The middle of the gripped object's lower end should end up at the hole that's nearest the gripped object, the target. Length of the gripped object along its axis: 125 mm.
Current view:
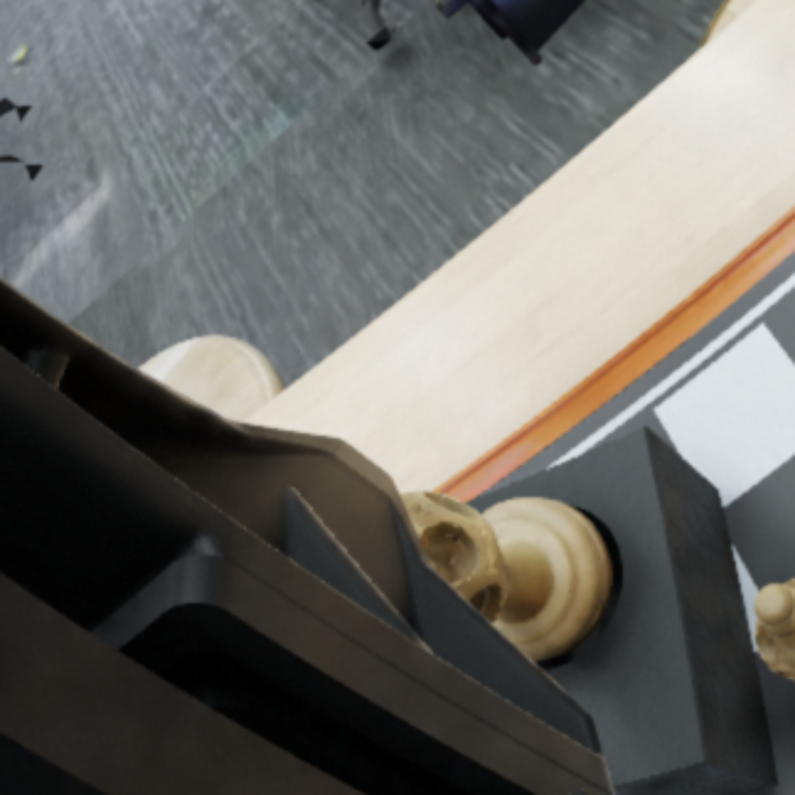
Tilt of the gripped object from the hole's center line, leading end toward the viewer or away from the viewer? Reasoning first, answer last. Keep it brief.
Leading end at [535, 580]
30 mm back along its center line: [474, 578]
If it were straight, that would be at [461, 540]
The difference has a component of 26.5 px toward the viewer
At about 3.86 px/mm, that's 26.5 / 3.86 = 6.9 mm
Its back end leans asin(6.9 / 30) = 13° that way, so its leading end points away from the viewer
So: away

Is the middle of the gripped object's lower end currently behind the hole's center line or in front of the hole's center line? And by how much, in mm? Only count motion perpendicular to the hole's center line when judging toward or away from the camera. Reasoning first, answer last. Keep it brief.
Leading end at [535, 580], hole at [541, 587]
Gap along the axis ≈ 7.6 mm
Pushed straight in, it lands at [552, 588]
Its miss has a component of 9.7 px toward the viewer
Scale that way ≈ 3.55 px/mm
Offset = 9.7 / 3.55 = 2.7 mm
So: in front, 2.7 mm

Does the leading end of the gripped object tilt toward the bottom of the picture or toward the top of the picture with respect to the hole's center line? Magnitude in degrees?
up, 10°

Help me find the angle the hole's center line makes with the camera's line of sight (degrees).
35°

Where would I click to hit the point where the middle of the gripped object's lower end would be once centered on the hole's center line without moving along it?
[525, 578]

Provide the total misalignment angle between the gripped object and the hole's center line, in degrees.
17°
